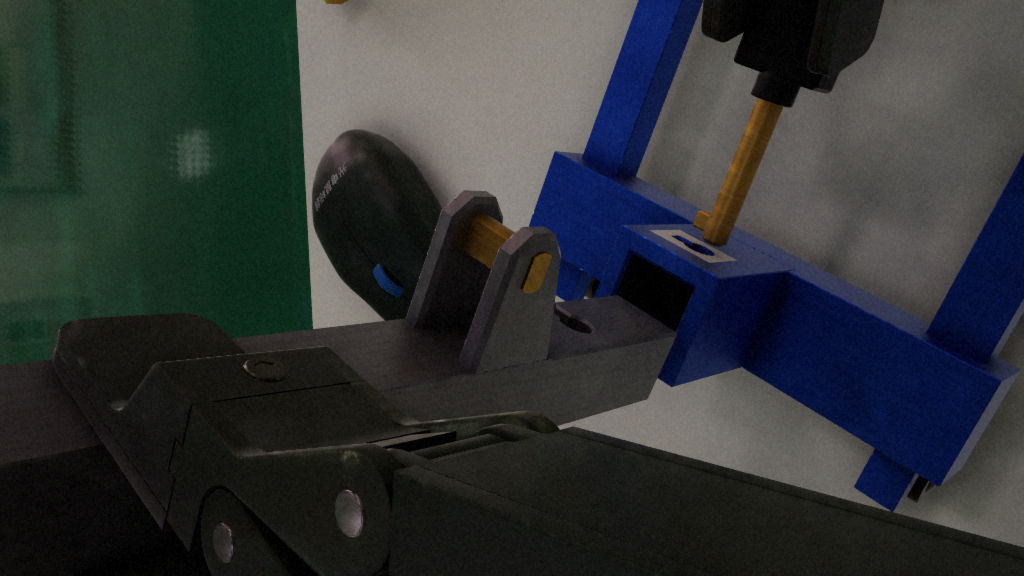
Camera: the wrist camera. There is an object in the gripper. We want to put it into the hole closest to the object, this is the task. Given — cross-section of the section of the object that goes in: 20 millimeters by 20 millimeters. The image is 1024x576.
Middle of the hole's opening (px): (646, 304)
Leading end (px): (632, 346)
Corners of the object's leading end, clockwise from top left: (617, 293), (679, 332), (647, 401), (589, 360)
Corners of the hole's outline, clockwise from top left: (630, 251), (694, 287), (663, 359), (602, 320)
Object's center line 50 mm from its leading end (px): (503, 373)
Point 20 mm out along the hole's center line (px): (602, 311)
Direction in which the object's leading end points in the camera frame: [0.64, -0.06, 0.76]
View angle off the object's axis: 33°
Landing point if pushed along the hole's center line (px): (655, 342)
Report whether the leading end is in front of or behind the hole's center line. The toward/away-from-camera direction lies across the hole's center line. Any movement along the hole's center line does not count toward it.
In front
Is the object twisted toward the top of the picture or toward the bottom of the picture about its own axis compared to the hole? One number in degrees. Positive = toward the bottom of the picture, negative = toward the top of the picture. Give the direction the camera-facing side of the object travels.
1
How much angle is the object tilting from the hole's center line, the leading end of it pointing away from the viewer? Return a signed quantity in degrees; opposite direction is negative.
1
